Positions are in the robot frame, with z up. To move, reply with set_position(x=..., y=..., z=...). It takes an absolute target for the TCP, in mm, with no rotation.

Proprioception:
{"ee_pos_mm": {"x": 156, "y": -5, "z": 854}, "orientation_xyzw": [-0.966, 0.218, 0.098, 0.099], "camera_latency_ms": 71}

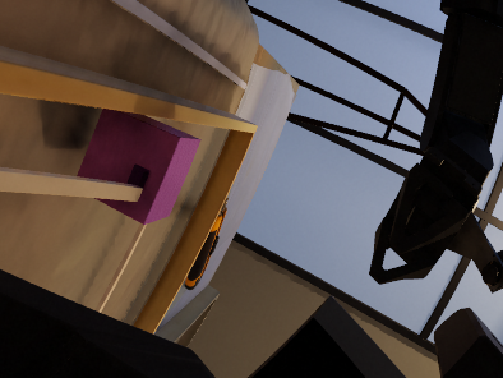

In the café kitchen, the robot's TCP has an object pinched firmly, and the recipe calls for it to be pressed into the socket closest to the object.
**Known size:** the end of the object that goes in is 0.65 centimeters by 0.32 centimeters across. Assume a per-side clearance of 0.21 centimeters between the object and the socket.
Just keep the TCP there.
set_position(x=156, y=-5, z=854)
